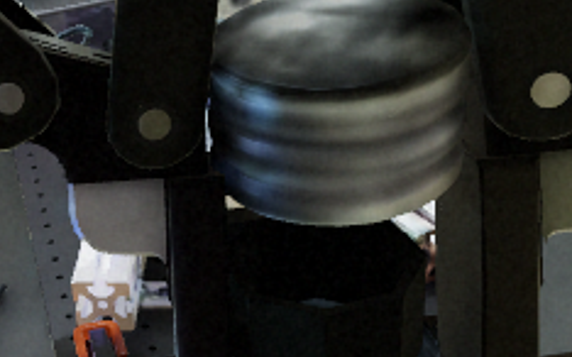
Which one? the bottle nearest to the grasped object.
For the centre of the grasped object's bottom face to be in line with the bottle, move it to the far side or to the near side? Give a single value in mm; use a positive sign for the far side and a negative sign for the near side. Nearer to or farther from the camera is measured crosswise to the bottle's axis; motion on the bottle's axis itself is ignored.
-8.1
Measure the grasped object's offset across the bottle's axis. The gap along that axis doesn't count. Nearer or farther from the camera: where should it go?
nearer
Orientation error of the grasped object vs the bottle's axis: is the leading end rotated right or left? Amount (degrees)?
0°
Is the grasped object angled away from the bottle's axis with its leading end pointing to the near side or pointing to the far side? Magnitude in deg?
Far side, 1°
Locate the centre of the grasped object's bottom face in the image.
(331,162)
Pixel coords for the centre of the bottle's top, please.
(320,256)
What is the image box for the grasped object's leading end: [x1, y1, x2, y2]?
[210, 107, 461, 228]
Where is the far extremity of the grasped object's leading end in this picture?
(330,107)
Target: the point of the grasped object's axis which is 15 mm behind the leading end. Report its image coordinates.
(331,57)
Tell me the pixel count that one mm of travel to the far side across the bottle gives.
4.6
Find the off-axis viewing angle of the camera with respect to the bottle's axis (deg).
55°
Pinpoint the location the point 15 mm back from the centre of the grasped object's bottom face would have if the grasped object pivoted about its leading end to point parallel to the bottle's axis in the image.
(330,56)
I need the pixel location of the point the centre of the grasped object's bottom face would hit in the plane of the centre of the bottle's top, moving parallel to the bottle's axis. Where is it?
(331,220)
